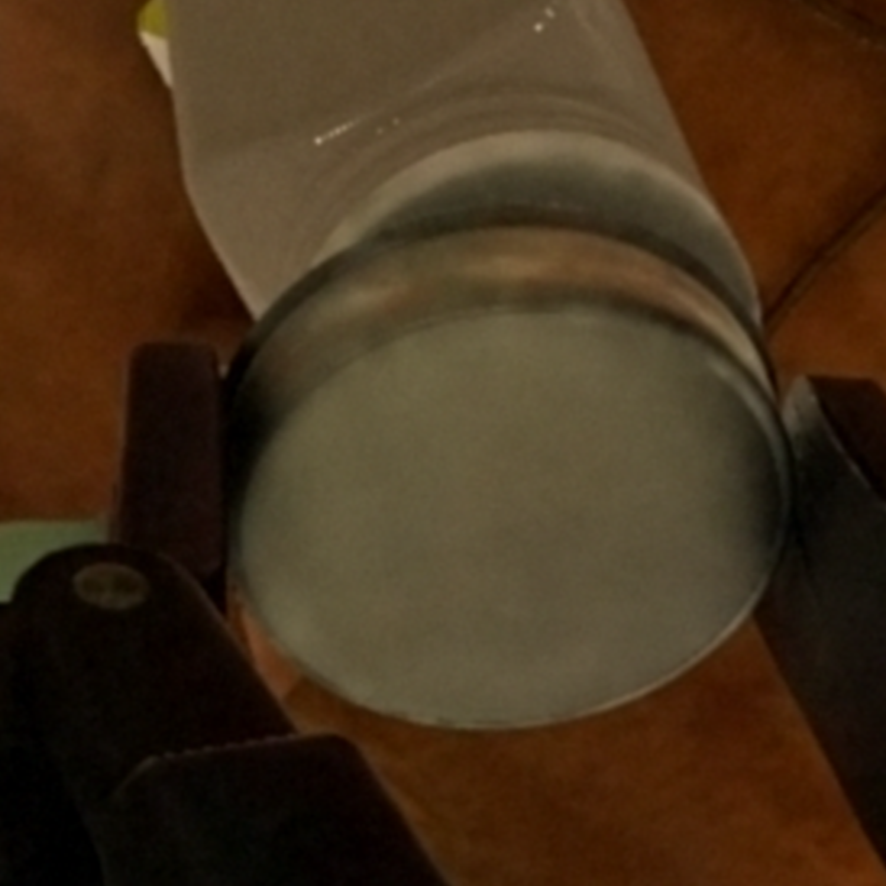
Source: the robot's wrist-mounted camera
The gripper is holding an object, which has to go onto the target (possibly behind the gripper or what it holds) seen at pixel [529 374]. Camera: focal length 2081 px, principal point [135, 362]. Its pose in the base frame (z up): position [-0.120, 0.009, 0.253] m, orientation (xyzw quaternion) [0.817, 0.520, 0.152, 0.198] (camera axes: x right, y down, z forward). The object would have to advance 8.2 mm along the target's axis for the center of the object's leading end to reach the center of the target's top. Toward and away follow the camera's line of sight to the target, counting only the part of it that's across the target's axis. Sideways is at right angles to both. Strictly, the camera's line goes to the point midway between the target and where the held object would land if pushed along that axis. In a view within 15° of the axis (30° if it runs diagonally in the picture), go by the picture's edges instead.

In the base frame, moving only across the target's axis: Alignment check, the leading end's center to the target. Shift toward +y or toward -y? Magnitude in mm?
5 mm +y

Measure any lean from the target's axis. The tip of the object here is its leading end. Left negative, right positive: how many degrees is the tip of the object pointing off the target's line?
6°

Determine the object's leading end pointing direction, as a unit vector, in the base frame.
[-0.09, 0.11, -0.99]

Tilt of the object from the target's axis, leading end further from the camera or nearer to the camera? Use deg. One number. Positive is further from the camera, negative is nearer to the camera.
-5

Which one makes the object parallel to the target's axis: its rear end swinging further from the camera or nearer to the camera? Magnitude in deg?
5 deg nearer

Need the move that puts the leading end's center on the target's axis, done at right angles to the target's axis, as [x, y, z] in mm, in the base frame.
[0.7, 4.8, 0.0]
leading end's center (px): [490, 440]
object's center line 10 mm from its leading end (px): [505, 522]
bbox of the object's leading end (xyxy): [211, 200, 778, 644]
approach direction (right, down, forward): [-0.04, -0.48, 0.88]
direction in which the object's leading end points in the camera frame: [0.02, -0.59, 0.81]
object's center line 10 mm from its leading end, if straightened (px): [516, 508]
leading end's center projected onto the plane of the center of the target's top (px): [471, 389]
